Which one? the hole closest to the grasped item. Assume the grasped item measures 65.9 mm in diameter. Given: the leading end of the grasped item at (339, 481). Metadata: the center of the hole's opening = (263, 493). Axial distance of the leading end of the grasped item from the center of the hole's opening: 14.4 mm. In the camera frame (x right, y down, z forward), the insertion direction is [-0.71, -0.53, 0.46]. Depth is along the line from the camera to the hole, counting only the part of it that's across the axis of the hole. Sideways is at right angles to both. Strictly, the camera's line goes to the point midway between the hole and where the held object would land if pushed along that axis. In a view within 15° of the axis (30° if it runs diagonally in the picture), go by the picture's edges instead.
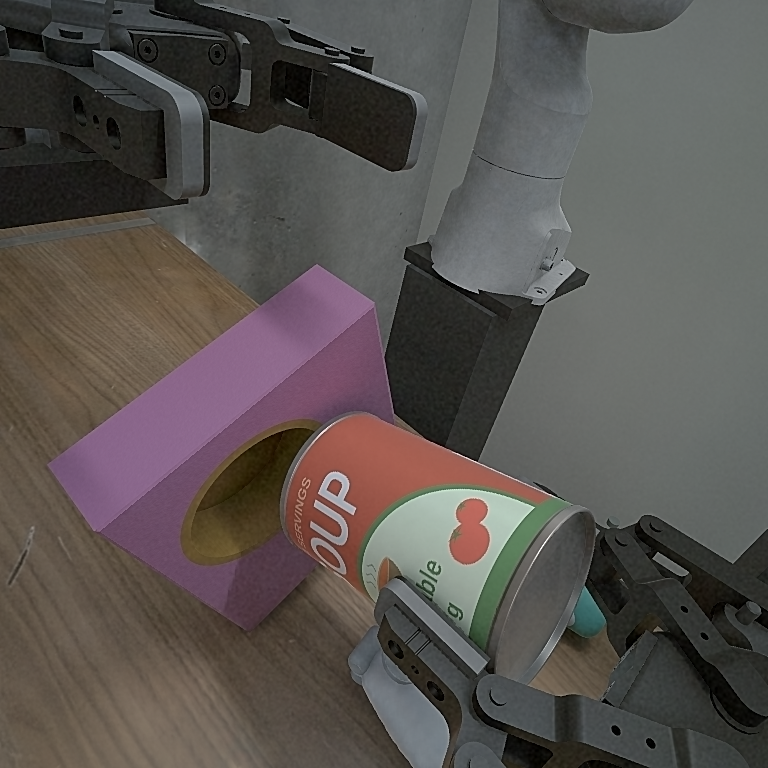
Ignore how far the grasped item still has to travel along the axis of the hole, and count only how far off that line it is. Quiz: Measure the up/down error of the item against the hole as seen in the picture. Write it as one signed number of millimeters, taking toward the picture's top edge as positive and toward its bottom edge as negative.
+26 mm

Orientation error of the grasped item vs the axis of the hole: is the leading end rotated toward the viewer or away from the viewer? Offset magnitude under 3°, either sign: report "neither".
Away

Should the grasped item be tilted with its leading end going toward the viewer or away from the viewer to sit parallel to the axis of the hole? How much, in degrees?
Toward, 15°

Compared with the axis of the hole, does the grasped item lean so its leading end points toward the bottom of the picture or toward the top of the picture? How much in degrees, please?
Down, 9°

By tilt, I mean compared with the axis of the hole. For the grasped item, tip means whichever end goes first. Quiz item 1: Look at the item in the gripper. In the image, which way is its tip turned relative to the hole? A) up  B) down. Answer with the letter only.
B

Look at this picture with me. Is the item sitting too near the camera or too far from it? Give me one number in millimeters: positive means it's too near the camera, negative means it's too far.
-16 mm

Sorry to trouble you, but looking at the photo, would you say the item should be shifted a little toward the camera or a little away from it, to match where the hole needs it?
toward
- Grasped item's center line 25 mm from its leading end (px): (380, 505)
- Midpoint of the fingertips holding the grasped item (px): (453, 540)
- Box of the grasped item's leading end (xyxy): [279, 411, 390, 551]
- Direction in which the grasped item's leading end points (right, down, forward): [-0.73, -0.28, 0.62]
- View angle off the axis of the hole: 61°
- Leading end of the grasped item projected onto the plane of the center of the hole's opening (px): (318, 462)
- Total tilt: 17°
